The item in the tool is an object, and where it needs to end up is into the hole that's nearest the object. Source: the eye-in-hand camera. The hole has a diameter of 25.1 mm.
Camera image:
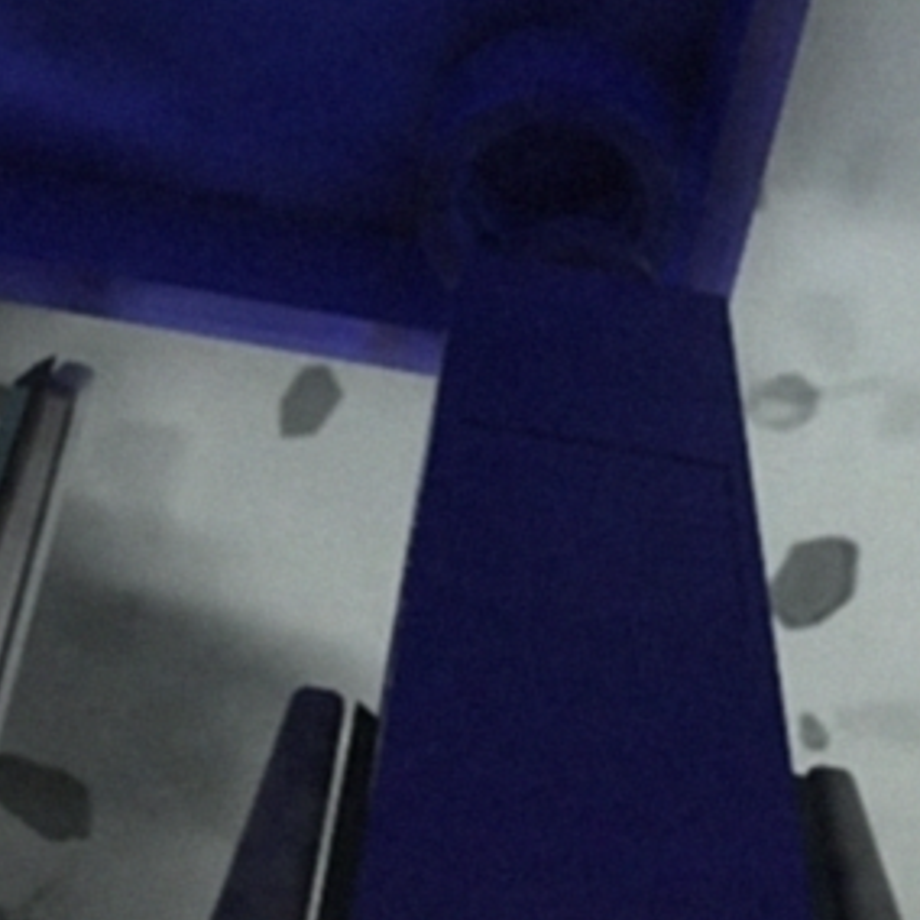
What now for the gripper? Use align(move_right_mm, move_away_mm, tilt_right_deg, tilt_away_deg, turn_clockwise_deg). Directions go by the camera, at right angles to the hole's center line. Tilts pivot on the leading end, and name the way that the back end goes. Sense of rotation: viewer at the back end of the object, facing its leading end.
align(-3.2, -8.8, 0, 1, 0)
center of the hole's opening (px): (548, 217)
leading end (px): (571, 289)
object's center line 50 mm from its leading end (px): (565, 503)
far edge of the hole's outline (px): (545, 308)
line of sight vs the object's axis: 26°
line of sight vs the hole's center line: 24°
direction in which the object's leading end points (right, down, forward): [-0.04, -0.46, 0.89]
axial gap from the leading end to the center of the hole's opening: 2 mm
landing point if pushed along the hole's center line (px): (572, 281)
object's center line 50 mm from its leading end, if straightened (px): (567, 509)
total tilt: 1°
